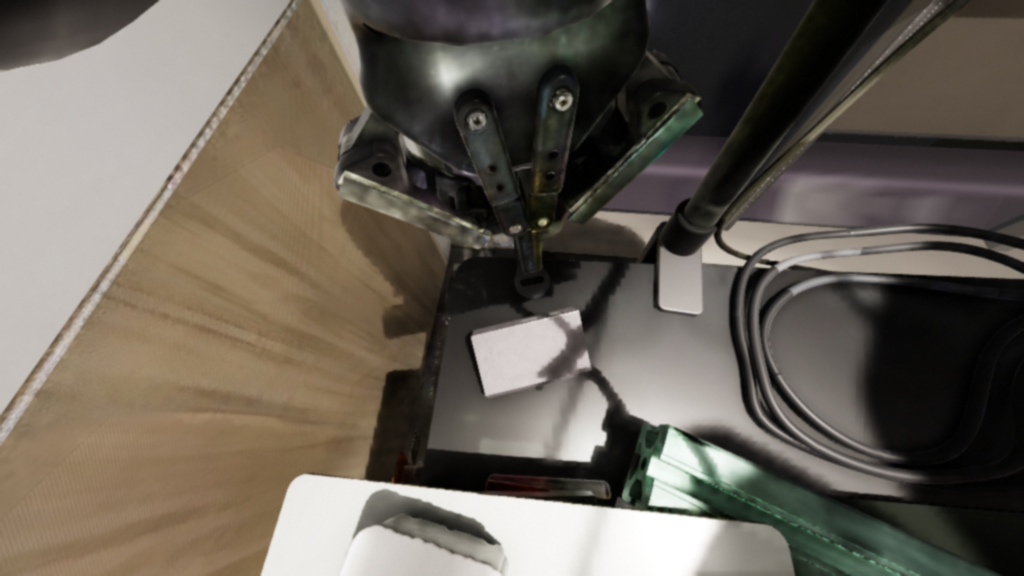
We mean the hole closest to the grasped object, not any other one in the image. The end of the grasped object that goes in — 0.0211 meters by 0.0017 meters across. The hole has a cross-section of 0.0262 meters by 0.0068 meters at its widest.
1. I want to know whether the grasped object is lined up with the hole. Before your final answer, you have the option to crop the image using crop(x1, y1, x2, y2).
crop(480, 250, 580, 350)
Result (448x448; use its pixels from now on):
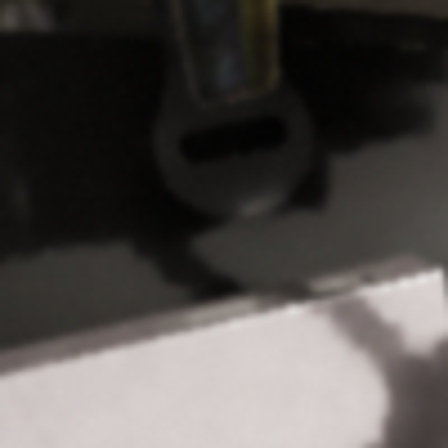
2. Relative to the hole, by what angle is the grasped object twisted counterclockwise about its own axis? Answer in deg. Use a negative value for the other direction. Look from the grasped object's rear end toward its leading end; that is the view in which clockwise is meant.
-8
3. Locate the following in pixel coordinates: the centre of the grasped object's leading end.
(249, 216)
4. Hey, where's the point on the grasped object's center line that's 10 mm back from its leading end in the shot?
(233, 144)
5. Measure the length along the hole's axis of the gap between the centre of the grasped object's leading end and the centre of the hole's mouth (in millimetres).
11.2 mm
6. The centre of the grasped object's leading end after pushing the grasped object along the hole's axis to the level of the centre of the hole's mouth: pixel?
(267, 296)
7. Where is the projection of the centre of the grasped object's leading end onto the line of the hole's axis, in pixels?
(254, 218)
